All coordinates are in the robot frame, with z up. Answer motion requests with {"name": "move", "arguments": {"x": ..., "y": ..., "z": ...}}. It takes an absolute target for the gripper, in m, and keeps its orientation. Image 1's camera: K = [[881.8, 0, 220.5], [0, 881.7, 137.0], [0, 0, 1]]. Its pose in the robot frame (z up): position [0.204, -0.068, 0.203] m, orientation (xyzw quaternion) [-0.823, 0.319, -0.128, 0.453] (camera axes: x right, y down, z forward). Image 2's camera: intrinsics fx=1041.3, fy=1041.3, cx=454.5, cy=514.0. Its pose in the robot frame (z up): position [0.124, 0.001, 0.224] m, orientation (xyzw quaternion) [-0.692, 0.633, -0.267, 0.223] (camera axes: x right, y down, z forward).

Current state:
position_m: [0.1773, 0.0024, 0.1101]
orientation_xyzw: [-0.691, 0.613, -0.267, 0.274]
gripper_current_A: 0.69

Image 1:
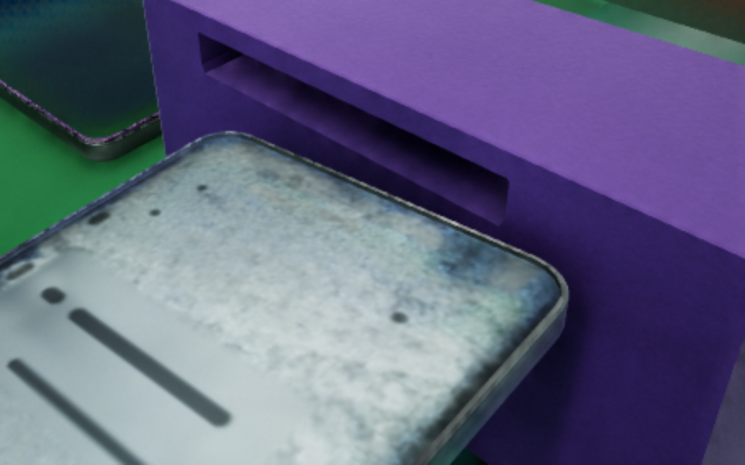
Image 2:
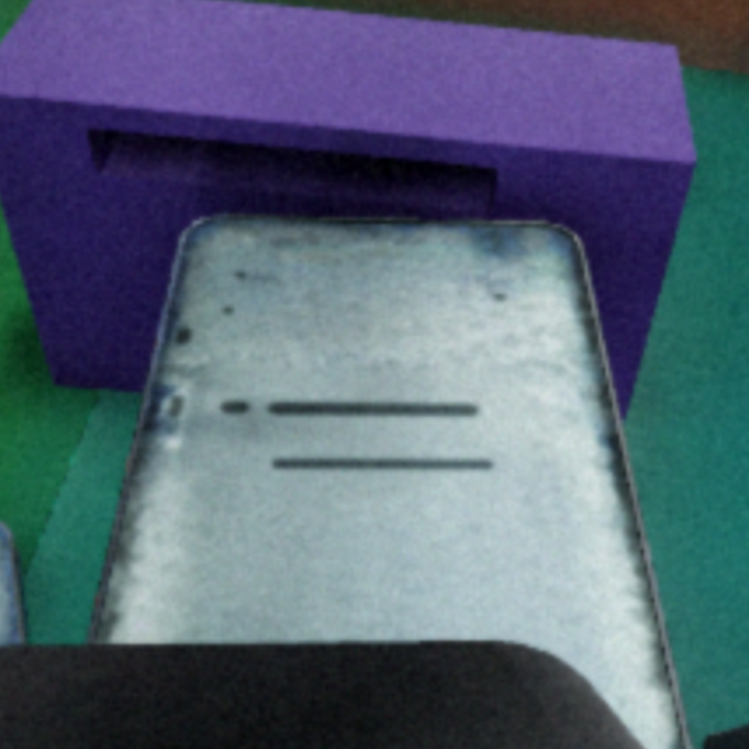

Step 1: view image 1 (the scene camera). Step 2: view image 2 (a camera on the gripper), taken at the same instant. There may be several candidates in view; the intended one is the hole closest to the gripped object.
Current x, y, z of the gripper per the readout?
[0.1773, 0.0024, 0.1101]

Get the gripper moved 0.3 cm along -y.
{"name": "move", "arguments": {"x": 0.1773, "y": -0.0006, "z": 0.1101}}
